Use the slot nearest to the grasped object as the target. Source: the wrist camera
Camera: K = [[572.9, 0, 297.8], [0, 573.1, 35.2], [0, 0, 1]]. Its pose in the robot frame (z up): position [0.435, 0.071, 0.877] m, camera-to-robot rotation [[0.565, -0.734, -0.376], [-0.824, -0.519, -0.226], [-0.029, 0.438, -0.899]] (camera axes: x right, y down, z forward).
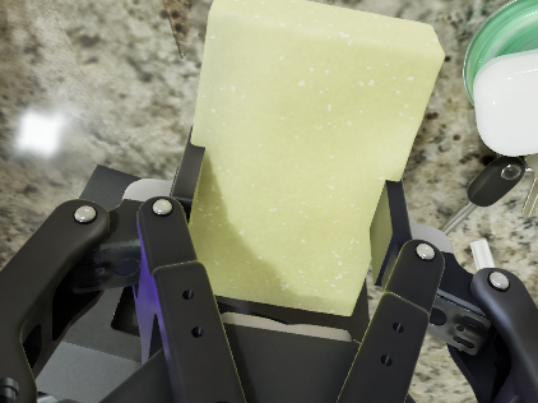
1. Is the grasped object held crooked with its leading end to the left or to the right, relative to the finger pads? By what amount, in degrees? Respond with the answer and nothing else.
0°
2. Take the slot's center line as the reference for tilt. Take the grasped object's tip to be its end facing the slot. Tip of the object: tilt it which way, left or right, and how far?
9° to the left
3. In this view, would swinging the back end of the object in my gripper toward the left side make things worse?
Yes
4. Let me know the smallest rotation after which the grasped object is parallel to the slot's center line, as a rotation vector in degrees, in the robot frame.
[0, 1, -10]
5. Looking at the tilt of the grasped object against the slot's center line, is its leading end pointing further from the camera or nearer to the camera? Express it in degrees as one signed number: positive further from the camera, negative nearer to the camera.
3
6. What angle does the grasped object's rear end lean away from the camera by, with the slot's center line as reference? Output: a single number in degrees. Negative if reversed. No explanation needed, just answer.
-3
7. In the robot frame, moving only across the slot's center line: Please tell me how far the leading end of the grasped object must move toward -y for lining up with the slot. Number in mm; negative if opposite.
-12.8
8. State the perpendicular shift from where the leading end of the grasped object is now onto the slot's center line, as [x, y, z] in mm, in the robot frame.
[-3.1, 12.8, -3.5]
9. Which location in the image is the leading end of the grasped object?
(263, 282)
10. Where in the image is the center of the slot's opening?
(204, 325)
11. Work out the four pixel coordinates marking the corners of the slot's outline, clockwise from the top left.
(128, 275), (288, 322), (285, 377), (108, 328)
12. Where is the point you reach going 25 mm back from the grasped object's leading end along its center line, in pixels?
(275, 235)
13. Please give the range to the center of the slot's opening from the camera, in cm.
26.7 cm
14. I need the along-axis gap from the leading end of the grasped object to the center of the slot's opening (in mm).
36.9
